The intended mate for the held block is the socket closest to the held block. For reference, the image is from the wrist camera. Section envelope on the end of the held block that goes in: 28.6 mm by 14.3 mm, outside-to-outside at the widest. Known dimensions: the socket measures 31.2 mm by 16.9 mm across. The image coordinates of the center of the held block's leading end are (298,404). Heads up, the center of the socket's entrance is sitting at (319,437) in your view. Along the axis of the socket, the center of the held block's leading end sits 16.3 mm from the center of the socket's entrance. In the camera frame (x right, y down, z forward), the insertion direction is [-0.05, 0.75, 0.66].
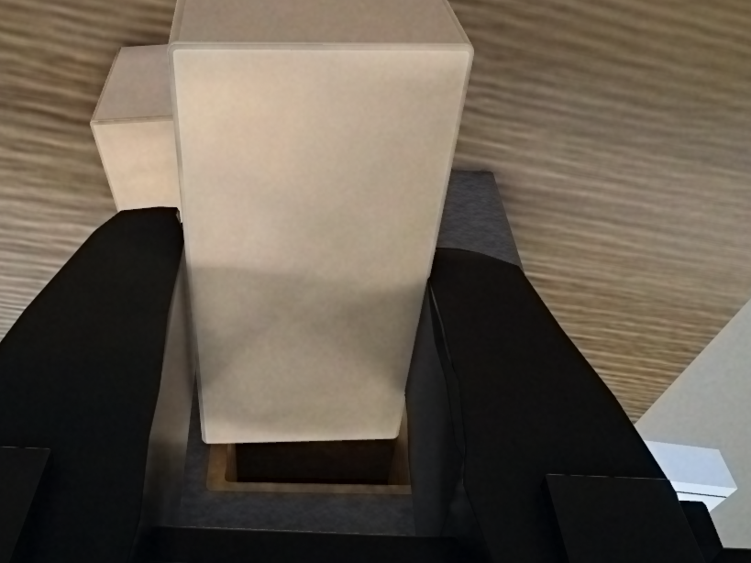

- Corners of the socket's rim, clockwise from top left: (232,394), (405,398), (415,485), (223,482)
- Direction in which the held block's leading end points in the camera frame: [-0.06, 0.78, 0.62]
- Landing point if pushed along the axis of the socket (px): (295,461)
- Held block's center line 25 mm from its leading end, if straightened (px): (303,290)
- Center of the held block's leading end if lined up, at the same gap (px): (324,380)
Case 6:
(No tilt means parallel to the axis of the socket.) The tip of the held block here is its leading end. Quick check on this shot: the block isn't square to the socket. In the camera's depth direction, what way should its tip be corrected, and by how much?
Away from the camera, 3.2°
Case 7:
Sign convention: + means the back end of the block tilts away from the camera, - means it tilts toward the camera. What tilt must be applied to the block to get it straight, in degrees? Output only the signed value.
-3.2
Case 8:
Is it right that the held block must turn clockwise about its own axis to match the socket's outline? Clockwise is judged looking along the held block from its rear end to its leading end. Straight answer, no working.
Yes
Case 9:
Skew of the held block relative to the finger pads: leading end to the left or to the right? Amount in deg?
0.0 deg
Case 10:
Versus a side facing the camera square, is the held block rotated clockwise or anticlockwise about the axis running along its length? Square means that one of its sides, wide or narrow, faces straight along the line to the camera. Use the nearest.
Anticlockwise
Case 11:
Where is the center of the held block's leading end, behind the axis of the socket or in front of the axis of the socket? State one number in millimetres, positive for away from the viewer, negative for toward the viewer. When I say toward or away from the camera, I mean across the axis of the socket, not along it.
-4.8
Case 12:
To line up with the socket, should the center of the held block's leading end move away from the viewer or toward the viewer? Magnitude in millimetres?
4.8 mm away
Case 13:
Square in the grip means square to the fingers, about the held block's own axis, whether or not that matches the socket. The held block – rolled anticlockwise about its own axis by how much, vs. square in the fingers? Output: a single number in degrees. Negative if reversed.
5.8
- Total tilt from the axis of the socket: 3.2 deg
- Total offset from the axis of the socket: 6.1 mm
